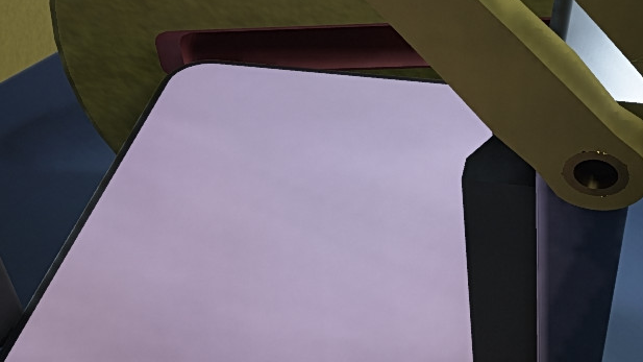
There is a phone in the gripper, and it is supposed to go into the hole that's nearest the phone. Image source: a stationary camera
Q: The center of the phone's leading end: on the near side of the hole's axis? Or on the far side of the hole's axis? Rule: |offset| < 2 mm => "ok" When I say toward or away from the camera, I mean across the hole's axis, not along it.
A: Far side

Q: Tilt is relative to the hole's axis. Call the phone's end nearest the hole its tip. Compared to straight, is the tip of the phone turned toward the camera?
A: No

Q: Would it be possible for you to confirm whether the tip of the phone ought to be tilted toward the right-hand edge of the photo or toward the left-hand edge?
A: It ought to be tilted toward the left-hand edge.

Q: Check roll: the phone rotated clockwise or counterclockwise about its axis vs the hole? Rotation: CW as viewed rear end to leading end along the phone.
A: Clockwise

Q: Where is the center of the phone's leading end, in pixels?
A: (364, 86)

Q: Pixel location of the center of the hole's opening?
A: (378, 46)

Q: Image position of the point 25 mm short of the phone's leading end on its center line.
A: (332, 167)

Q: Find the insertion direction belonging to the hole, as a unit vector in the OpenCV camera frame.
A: [0.09, -0.66, 0.75]

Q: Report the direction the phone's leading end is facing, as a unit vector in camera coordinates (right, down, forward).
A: [0.23, -0.59, 0.78]

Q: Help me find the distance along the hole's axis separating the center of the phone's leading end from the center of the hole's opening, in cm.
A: 0.66

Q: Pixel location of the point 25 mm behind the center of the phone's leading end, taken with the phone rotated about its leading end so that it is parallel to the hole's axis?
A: (353, 178)

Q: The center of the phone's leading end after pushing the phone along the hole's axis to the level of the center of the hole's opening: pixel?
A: (367, 64)
